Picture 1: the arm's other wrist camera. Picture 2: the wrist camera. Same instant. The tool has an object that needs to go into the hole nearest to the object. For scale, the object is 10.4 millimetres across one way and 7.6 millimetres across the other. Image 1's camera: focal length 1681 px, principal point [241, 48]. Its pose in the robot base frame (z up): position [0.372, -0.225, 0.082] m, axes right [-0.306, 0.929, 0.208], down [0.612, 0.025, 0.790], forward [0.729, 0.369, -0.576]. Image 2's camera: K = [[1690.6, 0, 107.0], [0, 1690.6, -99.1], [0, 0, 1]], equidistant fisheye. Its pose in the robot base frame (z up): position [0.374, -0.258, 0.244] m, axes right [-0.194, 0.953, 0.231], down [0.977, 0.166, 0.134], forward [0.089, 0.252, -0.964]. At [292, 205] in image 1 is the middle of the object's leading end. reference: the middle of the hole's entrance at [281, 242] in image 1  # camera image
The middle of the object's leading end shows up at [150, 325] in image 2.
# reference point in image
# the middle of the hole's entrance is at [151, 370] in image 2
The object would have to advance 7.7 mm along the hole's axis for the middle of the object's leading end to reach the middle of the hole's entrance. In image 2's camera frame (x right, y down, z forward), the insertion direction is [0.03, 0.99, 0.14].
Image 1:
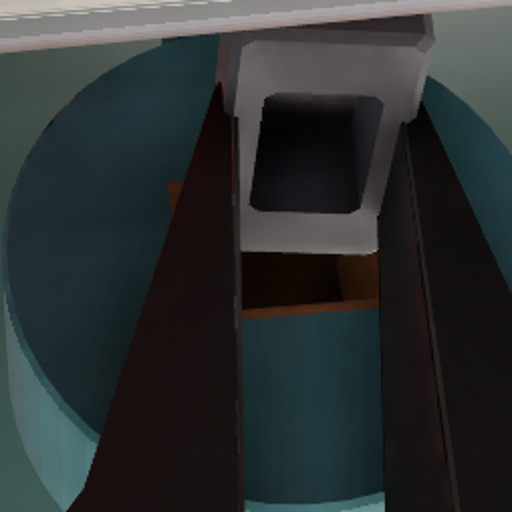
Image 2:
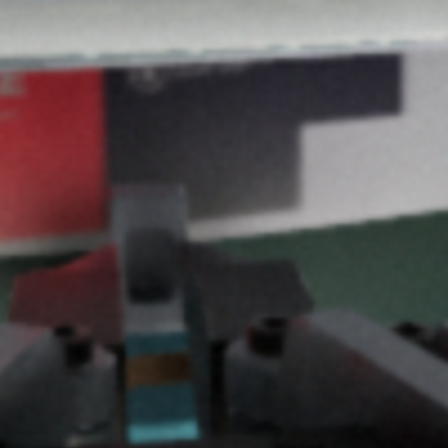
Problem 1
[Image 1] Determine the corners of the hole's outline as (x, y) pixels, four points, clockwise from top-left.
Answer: [181, 189], [359, 176], [384, 297], [198, 313]
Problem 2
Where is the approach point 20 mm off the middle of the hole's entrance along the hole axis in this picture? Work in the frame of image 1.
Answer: [318, 59]
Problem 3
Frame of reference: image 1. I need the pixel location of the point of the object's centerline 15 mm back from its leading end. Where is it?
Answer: [321, 41]
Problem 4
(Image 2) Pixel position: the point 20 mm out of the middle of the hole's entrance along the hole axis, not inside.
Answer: [148, 238]
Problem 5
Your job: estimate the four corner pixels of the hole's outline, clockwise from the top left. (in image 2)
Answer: [104, 361], [186, 353], [200, 378], [115, 387]
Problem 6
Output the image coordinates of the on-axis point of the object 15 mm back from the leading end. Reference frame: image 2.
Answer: [147, 222]
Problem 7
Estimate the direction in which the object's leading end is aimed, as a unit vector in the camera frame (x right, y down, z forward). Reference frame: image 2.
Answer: [0.03, 1.00, 0.07]
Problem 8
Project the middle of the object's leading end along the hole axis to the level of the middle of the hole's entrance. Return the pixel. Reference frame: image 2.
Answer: [151, 375]
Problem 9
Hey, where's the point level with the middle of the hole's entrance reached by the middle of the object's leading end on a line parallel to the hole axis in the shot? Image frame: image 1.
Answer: [280, 268]
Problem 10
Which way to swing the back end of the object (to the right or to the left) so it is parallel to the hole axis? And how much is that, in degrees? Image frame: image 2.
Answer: 0°
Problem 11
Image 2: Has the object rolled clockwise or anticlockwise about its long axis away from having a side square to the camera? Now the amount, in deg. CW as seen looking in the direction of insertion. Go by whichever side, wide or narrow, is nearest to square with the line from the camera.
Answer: Can't tell exactly from this view: somewhere between 15° clockwise and 13° anticlockwise. I'd look again from closer, or from another side.
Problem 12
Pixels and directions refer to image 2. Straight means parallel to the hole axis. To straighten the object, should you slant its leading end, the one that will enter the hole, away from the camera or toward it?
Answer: away
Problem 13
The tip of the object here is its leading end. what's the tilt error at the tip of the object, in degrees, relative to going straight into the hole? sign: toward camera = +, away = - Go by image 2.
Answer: +4°
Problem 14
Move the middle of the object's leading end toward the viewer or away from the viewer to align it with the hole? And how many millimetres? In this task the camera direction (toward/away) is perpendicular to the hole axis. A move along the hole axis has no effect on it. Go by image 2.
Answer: away, 2 mm
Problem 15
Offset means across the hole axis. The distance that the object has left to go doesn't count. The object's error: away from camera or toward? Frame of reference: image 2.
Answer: Toward the camera.
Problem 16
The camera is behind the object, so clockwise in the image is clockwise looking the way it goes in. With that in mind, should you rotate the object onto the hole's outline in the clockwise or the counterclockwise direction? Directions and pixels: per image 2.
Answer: Rotate it in the counterclockwise direction.
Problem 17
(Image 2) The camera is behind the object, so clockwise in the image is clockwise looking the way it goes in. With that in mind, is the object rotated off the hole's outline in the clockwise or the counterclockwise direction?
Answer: It's rotated off in the clockwise direction.
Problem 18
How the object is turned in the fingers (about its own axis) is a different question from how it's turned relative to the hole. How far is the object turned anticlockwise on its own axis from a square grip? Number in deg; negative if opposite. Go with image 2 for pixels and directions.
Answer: 1
